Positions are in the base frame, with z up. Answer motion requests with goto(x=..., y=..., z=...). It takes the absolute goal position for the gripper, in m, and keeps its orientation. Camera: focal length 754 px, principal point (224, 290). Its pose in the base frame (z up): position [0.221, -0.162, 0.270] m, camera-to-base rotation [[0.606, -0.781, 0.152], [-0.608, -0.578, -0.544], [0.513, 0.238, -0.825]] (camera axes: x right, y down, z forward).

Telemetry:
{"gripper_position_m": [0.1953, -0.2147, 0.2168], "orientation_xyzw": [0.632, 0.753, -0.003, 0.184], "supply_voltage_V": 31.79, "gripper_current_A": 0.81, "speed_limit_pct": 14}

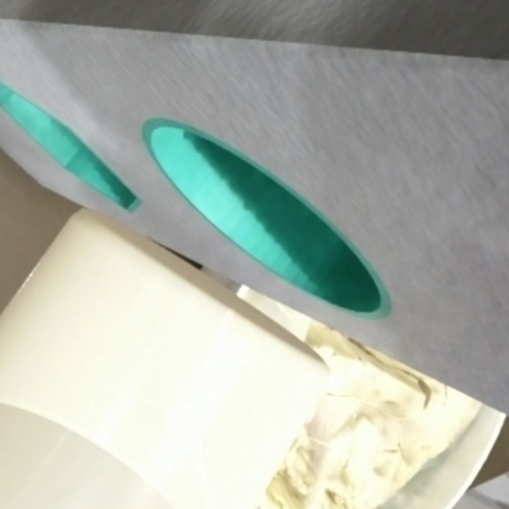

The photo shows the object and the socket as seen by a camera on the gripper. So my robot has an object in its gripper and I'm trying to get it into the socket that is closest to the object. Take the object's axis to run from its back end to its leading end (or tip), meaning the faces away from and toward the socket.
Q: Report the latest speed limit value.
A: 14%

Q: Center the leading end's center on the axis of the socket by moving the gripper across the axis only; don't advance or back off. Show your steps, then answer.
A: Now at [0.1953, -0.2147, 0.2168]
Move by [0.0000, -0.0073, -0.0102]
x: 0.1953 + 0.0000 = 0.1953
y: -0.2147 - 0.0073 = -0.2220
z: 0.2168 - 0.0102 = 0.2066
Answer: goto(x=0.1953, y=-0.2220, z=0.2066)
